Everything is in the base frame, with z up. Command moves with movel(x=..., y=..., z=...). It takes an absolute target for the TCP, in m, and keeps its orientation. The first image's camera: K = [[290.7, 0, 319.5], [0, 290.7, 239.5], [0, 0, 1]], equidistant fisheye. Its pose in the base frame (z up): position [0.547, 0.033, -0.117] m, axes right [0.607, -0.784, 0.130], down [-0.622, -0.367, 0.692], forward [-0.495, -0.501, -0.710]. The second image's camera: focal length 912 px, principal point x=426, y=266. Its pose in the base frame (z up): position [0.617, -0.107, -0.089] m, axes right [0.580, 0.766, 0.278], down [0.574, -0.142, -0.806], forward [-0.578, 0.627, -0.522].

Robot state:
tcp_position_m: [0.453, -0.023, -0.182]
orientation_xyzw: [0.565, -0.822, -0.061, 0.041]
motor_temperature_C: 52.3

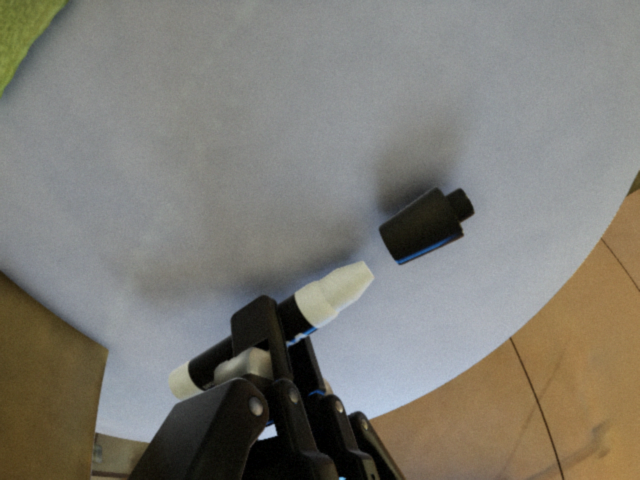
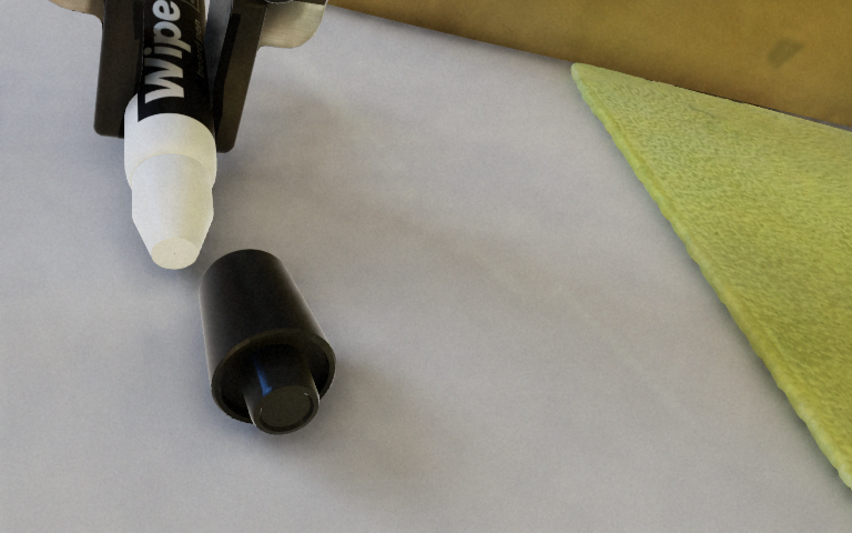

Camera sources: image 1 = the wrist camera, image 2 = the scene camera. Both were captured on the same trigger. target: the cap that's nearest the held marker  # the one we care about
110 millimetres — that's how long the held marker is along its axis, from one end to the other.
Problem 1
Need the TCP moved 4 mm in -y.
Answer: movel(x=0.453, y=-0.027, z=-0.182)
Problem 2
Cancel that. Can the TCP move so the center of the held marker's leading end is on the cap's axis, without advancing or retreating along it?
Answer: movel(x=0.456, y=-0.014, z=-0.179)
